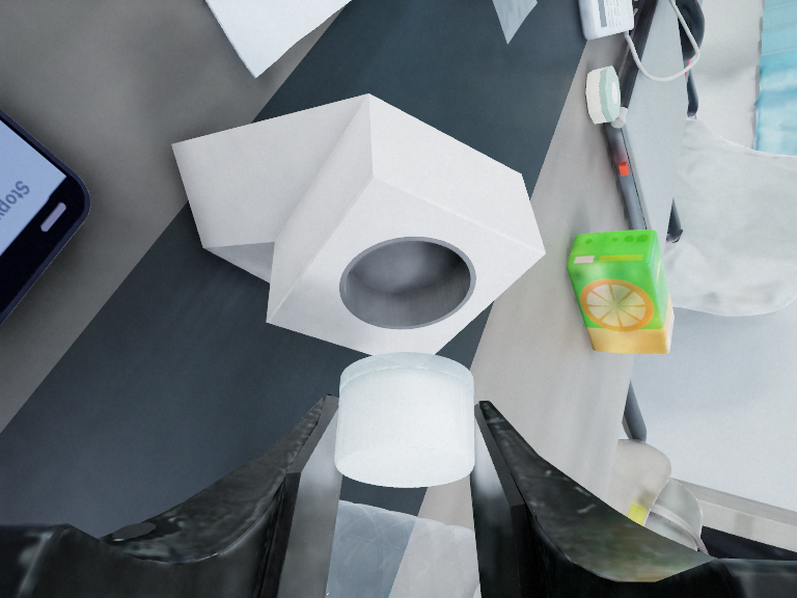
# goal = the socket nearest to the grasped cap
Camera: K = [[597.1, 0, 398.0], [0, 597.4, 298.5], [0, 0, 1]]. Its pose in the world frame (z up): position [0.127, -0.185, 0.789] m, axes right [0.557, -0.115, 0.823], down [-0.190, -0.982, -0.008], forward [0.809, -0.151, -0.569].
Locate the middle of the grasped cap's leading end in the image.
(406, 382)
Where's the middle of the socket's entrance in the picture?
(407, 287)
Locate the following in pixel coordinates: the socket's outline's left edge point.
(343, 292)
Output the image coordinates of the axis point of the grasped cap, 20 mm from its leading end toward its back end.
(404, 465)
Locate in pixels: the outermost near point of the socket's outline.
(404, 240)
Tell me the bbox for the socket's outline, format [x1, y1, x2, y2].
[344, 240, 470, 326]
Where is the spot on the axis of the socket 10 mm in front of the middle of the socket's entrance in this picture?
(410, 317)
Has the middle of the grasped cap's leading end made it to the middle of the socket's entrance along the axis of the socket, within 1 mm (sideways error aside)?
No
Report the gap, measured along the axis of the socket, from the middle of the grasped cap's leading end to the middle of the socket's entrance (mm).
25 mm
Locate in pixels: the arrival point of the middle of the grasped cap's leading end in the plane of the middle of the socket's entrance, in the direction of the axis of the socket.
(400, 304)
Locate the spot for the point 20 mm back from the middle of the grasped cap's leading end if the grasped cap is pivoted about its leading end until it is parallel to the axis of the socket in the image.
(412, 460)
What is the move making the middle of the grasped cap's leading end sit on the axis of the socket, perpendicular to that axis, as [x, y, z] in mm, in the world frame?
[-2.1, 4.9, 4.4]
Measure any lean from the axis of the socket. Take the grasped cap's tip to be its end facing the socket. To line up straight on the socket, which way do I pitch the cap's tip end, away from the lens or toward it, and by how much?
Away from the lens, 8.1°
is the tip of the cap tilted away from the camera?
no
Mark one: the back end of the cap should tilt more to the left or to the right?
right
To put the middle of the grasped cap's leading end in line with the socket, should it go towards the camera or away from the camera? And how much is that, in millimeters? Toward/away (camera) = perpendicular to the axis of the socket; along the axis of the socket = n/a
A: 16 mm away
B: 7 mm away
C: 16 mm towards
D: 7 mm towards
D
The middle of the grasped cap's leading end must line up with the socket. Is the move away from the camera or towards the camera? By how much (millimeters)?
Towards, 7 mm
